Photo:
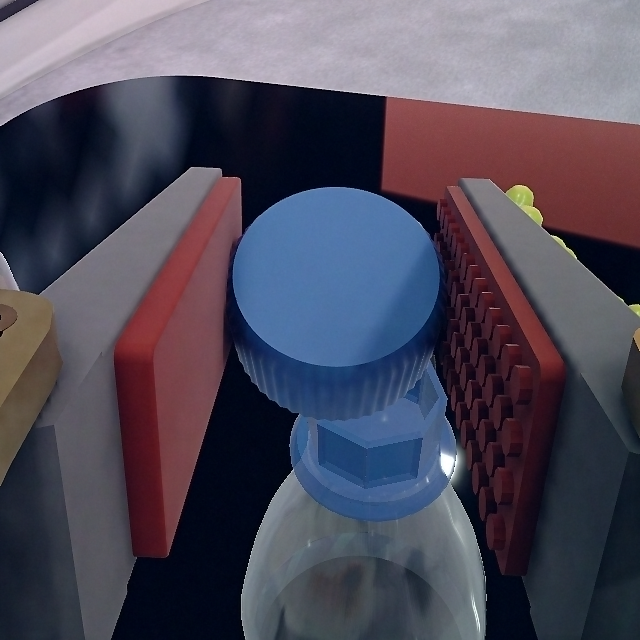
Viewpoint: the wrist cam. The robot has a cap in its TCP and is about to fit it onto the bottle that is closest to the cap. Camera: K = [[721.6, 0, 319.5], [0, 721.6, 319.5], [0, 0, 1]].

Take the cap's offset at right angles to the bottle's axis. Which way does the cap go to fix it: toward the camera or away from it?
Away from the camera, 6 mm.
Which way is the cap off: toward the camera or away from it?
Toward the camera, 6 mm.
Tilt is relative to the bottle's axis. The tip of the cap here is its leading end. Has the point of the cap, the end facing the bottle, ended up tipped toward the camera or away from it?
Away from it
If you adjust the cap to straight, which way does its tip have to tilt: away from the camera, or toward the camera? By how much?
Toward the camera, 19 degrees
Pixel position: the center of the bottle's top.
(375,390)
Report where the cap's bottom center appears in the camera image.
(334,324)
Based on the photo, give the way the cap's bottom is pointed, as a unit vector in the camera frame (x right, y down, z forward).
[0.01, 0.44, 0.90]
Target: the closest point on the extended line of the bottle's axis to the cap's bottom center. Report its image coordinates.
(380,300)
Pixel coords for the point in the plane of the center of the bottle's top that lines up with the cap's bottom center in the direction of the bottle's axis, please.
(334,413)
